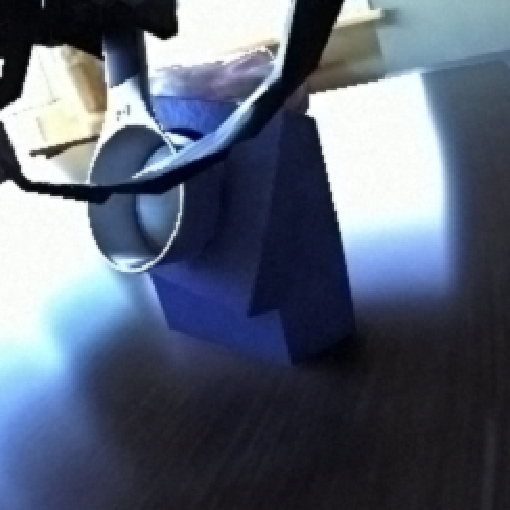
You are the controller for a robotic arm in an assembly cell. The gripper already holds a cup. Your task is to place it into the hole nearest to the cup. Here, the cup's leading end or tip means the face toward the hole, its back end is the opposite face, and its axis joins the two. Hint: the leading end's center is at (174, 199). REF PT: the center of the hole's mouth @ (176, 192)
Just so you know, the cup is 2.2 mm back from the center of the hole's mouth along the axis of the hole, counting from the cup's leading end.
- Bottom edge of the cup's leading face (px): (171, 262)
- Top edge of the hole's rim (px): (176, 127)
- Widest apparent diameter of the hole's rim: 131 px
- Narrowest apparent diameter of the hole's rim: 94 px
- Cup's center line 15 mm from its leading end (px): (147, 197)
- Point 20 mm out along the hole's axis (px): (141, 191)
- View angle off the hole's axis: 44 degrees
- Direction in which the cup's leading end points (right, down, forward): [0.75, 0.06, 0.66]
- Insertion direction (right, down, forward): [0.74, 0.02, 0.67]
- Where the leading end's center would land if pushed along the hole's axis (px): (177, 199)

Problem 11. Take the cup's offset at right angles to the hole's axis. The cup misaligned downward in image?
Yes

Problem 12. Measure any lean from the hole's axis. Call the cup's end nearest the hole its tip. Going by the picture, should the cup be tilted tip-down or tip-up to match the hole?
tip-up

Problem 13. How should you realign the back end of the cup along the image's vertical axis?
Tilt it down

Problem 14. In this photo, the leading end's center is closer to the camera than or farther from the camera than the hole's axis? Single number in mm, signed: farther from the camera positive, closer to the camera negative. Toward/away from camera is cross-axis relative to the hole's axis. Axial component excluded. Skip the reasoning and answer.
-0.9

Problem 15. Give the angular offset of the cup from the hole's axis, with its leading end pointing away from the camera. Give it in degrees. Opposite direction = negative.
-1
